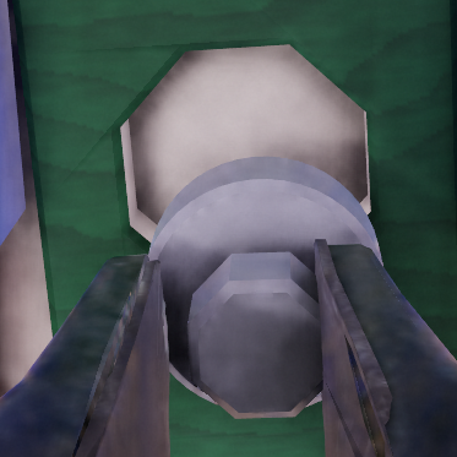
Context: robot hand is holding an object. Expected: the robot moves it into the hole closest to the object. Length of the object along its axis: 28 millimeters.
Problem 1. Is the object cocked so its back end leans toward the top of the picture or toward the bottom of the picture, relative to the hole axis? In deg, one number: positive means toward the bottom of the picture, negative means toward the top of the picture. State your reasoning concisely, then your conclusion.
Leading end at (264, 267)
20 mm back along its center line: (263, 325)
If it were straight, that would be at (259, 326)
The difference has a component of 1.0 px toward the top of the picture
At about 9.44 px/mm, that's 1.0 / 9.44 = 0.1 mm
Its back end leans asin(0.1 / 20) = 0° that way
Answer: 0

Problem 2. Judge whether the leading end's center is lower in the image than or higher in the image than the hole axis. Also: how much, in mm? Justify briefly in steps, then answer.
Leading end at (264, 267), hole at (245, 171)
Gap along the axis ≈ 11.4 mm
Pushed straight in, it lands at (267, 239)
Its miss has a component of 67.0 px toward the bottom of the picture
Scale that way ≈ 8.13 px/mm
Offset = 67.0 / 8.13 = 8.2 mm
Answer: Lower, 8.2 mm

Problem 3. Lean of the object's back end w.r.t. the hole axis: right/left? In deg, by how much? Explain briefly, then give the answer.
Leading end at (264, 267)
20 mm back along its center line: (263, 325)
If it were straight, that would be at (259, 326)
The difference has a component of 3.2 px right
At about 10.02 px/mm, that's 3.2 / 10.02 = 0.3 mm
Its back end leans asin(0.3 / 20) = 1° that way, so its leading end points left
Answer: Right, 1°
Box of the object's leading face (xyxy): [149, 154, 380, 375]
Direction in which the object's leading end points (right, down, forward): [0.01, -0.31, 0.95]
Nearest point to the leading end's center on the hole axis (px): (241, 196)
